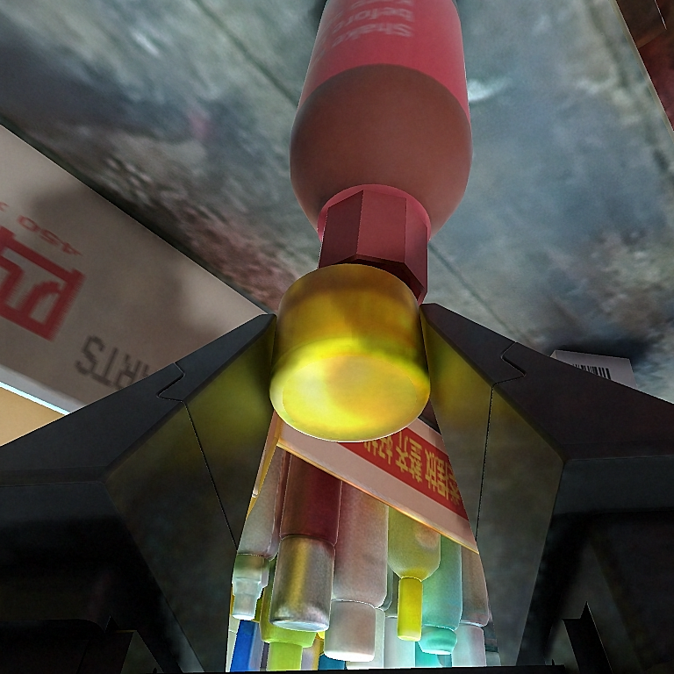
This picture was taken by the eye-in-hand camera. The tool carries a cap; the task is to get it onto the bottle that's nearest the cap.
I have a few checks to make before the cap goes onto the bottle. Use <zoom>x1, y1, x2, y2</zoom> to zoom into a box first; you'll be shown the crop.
<zoom>220, 190, 510, 480</zoom>
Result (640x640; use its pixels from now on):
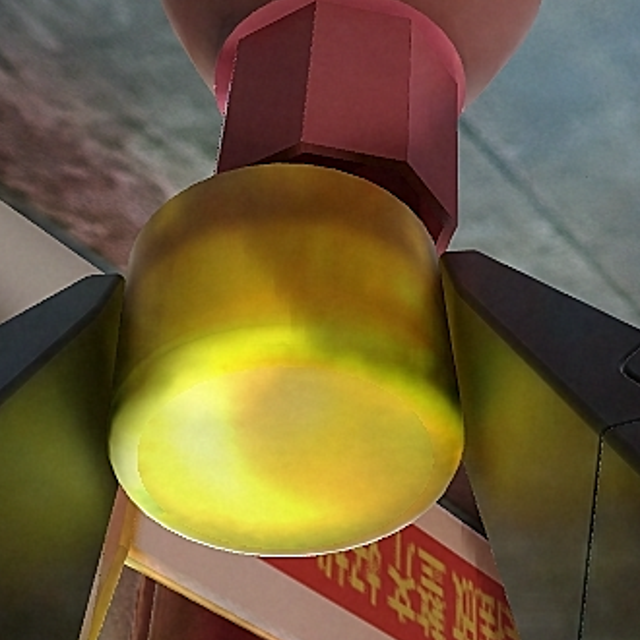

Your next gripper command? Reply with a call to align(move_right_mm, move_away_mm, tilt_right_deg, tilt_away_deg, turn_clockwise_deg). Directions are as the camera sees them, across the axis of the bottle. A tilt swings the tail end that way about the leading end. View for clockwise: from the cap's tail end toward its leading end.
align(4.4, -1.8, -5, 8, 0)
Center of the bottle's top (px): (326, 235)
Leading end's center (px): (283, 275)
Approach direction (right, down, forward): [0.10, -0.79, 0.60]
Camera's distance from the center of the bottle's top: 13.1 cm
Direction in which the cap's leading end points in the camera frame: [0.01, -0.71, 0.70]
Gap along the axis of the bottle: 4.9 mm
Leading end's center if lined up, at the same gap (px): (324, 268)
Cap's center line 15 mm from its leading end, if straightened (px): (271, 387)
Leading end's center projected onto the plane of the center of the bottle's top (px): (286, 242)
